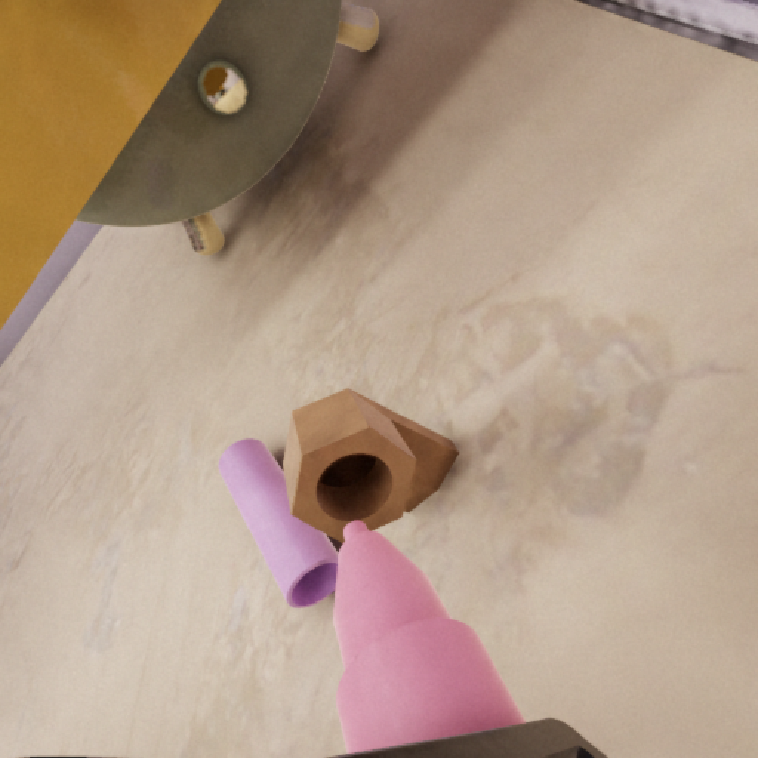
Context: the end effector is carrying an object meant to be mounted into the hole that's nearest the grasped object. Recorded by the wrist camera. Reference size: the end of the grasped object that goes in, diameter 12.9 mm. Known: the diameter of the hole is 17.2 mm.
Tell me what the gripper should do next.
Shift the object 2.9 mm right and 3.9 mm farther from the camera. Then slide it straight in.

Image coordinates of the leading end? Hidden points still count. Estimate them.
[353, 526]

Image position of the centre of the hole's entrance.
[355, 488]

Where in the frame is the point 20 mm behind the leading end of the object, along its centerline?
[386, 611]

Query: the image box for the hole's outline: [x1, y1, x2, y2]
[316, 453, 392, 521]

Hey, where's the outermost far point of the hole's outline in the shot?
[365, 517]

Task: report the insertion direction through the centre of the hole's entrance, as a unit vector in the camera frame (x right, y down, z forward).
[-0.26, -0.35, 0.90]

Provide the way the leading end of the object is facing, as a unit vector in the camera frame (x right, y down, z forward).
[-0.29, -0.36, 0.89]

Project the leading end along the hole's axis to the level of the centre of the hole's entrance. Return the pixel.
[337, 478]
